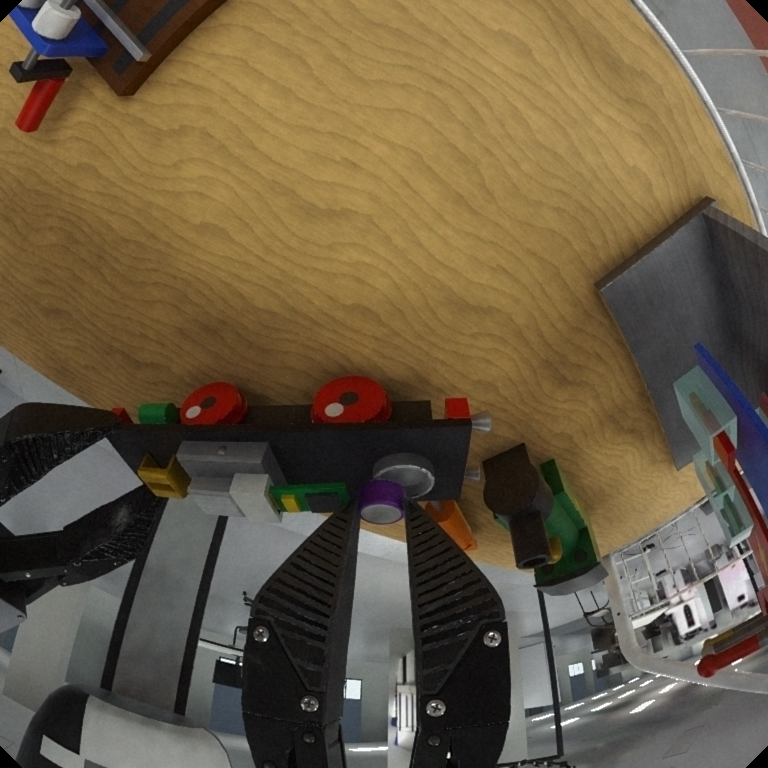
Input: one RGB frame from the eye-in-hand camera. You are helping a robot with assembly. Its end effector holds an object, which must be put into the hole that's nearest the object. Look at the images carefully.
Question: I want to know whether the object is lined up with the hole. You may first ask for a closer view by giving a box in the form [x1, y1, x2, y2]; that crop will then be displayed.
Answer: [280, 420, 450, 590]
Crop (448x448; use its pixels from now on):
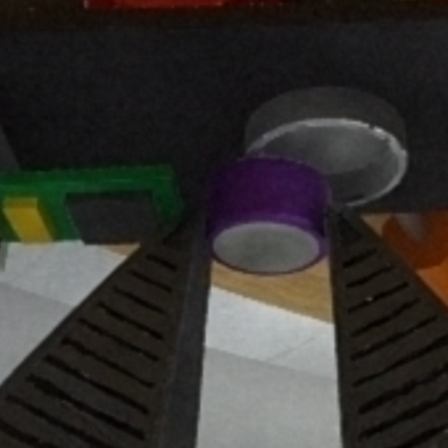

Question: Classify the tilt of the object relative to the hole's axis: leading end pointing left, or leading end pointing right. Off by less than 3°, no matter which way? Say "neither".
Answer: neither

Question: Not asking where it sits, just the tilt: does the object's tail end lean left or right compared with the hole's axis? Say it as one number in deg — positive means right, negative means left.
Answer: 0

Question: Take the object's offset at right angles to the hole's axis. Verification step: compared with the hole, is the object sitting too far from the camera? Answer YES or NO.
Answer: YES

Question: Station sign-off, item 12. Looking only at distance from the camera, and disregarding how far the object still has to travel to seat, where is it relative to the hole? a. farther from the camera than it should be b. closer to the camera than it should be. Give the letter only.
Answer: a

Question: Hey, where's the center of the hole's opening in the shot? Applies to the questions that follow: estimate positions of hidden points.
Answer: x=325, y=168

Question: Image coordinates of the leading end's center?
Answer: x=268, y=188

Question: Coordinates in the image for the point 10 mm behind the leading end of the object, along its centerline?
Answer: x=266, y=248

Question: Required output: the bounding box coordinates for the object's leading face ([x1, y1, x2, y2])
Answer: [206, 153, 330, 219]

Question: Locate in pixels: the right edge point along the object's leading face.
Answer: x=330, y=188

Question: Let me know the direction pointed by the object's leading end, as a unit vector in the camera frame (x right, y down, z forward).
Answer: [0.02, -0.65, 0.76]

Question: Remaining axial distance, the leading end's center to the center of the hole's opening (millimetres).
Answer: 0 mm

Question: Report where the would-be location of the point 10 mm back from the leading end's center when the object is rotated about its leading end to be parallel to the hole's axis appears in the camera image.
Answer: x=266, y=248
